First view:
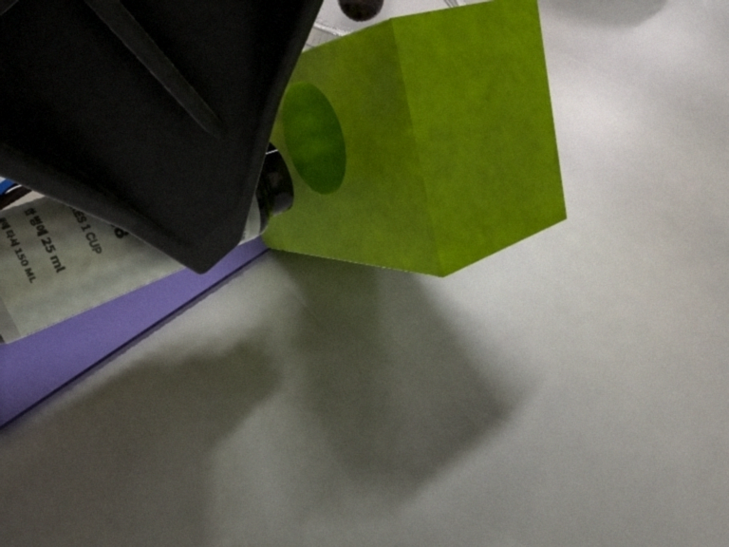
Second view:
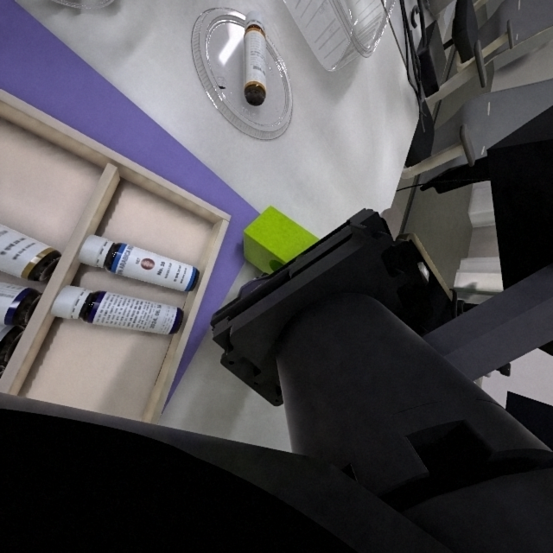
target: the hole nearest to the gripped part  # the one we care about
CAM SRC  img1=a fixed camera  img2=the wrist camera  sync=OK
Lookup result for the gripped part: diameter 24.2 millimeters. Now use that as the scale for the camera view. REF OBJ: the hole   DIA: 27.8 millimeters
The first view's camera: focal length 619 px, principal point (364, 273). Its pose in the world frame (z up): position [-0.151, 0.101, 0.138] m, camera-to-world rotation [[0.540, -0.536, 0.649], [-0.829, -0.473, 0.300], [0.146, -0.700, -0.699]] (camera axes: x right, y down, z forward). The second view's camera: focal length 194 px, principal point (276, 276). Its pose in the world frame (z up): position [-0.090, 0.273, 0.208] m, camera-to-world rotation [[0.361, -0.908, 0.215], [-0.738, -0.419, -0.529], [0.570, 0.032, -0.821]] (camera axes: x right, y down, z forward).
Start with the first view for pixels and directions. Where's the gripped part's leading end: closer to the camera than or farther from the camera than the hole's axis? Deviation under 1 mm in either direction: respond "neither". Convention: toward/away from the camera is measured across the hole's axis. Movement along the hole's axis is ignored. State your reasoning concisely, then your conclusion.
The first view: leading end at (272, 175), hole at (312, 139)
The second view: leading end at (270, 278), hole at (280, 270)
Let g be the gap along the axis, d the offset away from the first view's camera, and s the offset downward in the first view
s ≈ 5.5 mm
In the first view it looks 11.5 mm out along the axis: 0.87 g + 0.5 d - 0.01 s = 11.5
In the second view it looks -2.1 mm across the axis (right is positive): -0.97 d + 0.23 s = -2.1
Solving: g = 11.3 mm, d = 3.5 mm
So: farther
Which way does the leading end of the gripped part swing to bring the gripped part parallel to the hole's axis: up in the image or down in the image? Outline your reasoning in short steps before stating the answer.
Leading end at (272, 175)
50 mm back along its center line: (62, 255)
If it were straight, that would be at (57, 240)
The difference has a component of 15.8 px down in the image
At about 5.05 px/mm, that's 15.8 / 5.05 = 3.1 mm
Its back end leans asin(3.1 / 50) = 4° that way, so its leading end points up in the image
So: down
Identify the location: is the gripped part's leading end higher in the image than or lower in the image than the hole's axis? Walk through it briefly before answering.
Leading end at (272, 175), hole at (312, 139)
Gap along the axis ≈ 11.4 mm
Pushed straight in, it lands at (312, 163)
Its miss has a component of 22.7 px down in the image
Scale that way ≈ 4.13 px/mm
Offset = 22.7 / 4.13 = 5.5 mm
So: lower
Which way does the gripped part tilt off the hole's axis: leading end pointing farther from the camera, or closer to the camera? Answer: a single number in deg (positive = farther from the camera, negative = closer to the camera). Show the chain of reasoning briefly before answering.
If it were straight, the gripped part would be seen about 64° from end-on
It's seen about 66° from end-on
Its back end leans 66 - 64 = 2° farther from the camera, so its leading end points closer to the camera
So: -2
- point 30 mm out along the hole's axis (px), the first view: (198, 171)
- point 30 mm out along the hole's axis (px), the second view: (261, 292)
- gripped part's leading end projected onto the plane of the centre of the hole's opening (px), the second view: (276, 270)
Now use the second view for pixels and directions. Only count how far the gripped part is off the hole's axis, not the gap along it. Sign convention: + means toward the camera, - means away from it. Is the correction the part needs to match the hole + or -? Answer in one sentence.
The correction is +.
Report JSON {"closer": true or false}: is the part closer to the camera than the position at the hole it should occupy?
{"closer": false}
